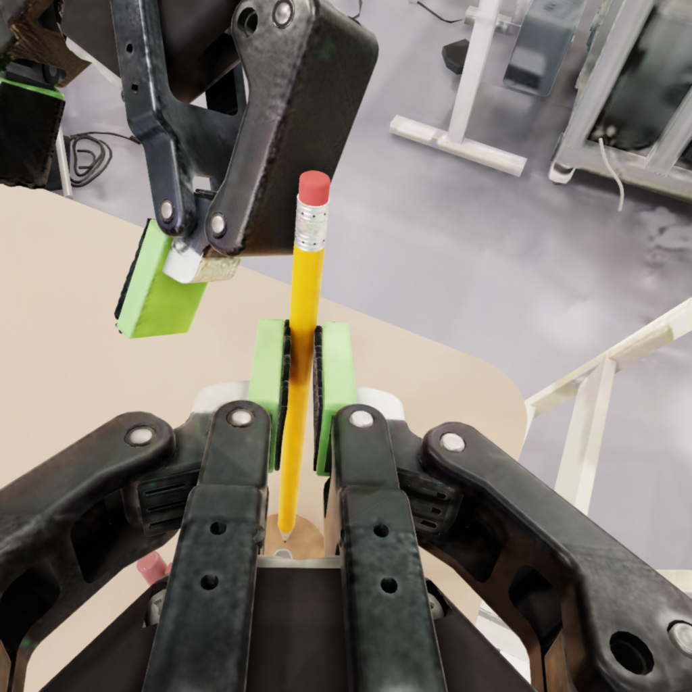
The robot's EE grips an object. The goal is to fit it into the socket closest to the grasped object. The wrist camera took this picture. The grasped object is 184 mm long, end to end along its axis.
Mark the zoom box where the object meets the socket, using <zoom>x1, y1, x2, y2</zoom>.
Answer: <zoom>250, 500, 350, 600</zoom>
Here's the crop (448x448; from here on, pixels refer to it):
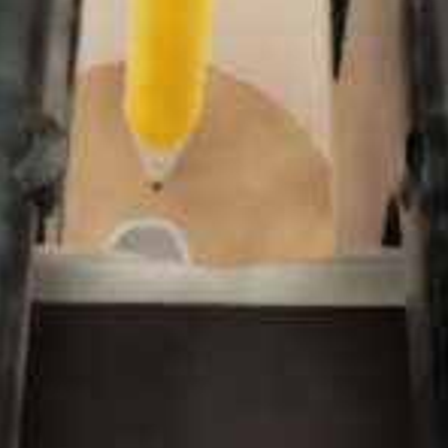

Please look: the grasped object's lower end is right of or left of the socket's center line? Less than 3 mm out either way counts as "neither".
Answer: neither

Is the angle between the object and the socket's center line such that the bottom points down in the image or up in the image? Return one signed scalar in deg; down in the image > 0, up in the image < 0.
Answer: 11

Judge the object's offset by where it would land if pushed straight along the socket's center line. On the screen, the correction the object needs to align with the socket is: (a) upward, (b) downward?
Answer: (b) downward

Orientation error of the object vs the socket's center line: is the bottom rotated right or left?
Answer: Left

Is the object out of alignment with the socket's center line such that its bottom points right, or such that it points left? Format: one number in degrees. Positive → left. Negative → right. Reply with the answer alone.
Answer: 3

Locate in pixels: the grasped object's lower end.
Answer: (156, 188)

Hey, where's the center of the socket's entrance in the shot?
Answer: (144, 265)

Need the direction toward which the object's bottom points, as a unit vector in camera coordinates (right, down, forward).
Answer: [-0.12, 0.69, 0.71]

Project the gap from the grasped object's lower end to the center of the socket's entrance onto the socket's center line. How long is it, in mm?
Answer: Can't tell exactly from nearly end-on: probably 0 to 18 mm. A look from the side would help.

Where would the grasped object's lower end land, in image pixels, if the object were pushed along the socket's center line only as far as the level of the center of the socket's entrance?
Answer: (157, 195)
